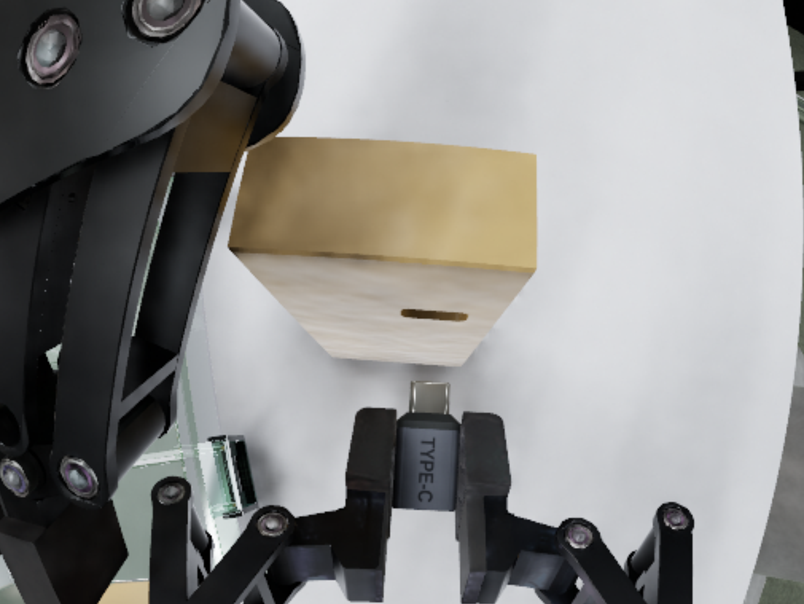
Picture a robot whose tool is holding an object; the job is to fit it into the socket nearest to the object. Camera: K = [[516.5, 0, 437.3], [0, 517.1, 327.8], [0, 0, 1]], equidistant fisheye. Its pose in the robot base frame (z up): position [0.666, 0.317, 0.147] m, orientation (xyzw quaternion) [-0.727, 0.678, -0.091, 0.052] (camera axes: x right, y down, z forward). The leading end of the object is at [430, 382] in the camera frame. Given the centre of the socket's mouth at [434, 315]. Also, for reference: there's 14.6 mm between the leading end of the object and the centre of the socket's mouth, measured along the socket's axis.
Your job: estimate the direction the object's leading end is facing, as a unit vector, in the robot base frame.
[1.00, 0.01, -0.05]
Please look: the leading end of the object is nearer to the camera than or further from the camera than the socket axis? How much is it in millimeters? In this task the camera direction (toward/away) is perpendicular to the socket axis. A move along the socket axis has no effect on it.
nearer, 2 mm
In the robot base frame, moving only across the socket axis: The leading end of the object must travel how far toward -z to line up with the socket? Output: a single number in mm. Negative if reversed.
+2
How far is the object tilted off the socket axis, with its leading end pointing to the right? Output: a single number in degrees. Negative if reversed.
-0.7
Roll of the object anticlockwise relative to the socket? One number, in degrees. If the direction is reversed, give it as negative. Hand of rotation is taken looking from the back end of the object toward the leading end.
0.0
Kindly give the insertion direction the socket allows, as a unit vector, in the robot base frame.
[1.00, 0.00, 0.00]
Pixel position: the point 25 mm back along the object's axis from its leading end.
[424, 504]
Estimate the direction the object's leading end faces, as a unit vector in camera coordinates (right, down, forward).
[0.05, -0.97, 0.25]
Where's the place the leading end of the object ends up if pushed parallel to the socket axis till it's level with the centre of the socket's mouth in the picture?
[435, 313]
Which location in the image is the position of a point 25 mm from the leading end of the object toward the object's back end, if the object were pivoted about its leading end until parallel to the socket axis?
[422, 503]
